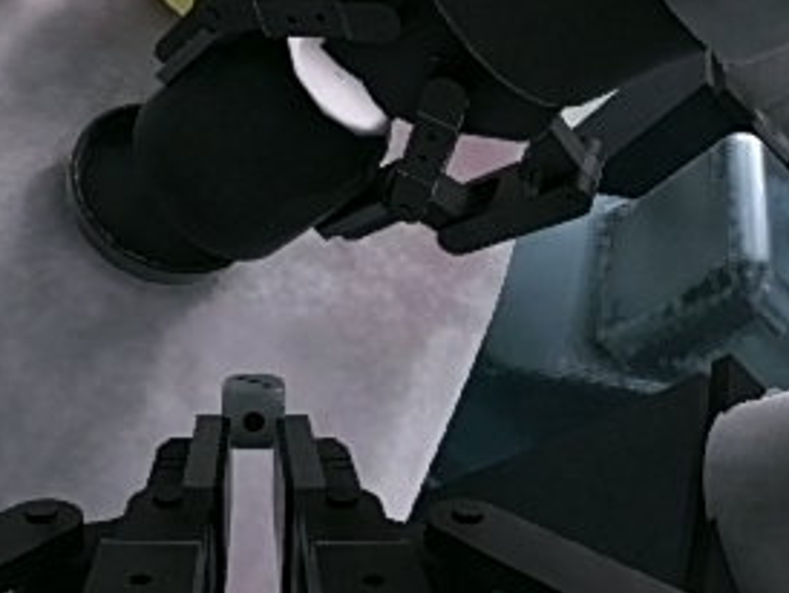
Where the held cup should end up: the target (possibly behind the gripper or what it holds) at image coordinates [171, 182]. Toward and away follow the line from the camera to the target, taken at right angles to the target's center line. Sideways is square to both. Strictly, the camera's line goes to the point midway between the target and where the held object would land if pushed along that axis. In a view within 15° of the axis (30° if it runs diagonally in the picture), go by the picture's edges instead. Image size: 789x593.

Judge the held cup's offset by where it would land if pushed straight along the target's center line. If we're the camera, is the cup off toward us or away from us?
toward us

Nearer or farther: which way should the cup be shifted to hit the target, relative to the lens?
Farther

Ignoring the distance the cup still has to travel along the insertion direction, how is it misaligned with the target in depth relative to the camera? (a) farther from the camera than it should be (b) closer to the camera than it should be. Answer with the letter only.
b

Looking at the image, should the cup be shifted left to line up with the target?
Yes

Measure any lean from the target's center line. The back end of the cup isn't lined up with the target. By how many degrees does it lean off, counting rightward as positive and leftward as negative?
+13°
